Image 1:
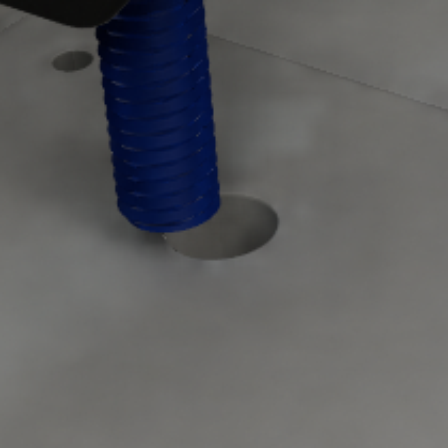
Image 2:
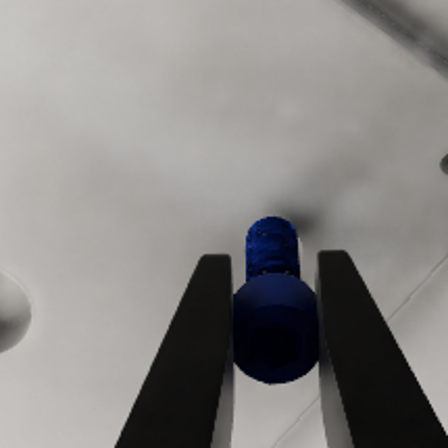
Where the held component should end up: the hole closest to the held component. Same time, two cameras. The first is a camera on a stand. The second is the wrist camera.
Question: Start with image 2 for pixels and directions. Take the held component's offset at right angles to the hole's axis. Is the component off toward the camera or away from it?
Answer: toward
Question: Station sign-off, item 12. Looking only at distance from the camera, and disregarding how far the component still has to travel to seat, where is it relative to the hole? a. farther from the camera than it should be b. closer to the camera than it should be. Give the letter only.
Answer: b
